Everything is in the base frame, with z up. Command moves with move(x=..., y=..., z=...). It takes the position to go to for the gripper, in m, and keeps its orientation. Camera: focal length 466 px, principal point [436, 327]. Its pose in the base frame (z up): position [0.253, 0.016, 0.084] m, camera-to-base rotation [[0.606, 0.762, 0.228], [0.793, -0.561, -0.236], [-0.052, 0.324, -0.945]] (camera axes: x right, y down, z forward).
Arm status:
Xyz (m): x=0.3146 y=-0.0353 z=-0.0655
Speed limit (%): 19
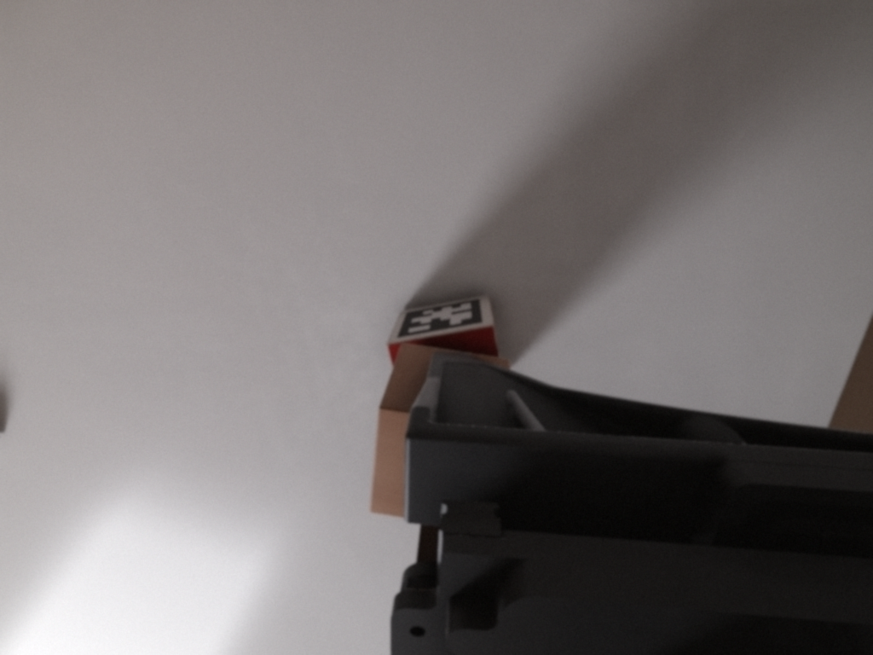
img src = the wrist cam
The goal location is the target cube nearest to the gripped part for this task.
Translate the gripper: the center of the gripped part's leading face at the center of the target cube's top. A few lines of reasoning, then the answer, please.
Now at x=0.3146 y=-0.0353 z=-0.0655
Move by x=-0.0027 y=0.0026 z=-0.0026
x: 0.3146 - 0.0027 = 0.3119
y: -0.0353 + 0.0026 = -0.0327
z: -0.0655 - 0.0026 = -0.0681
Final answer: move(x=0.3119, y=-0.0327, z=-0.0681)
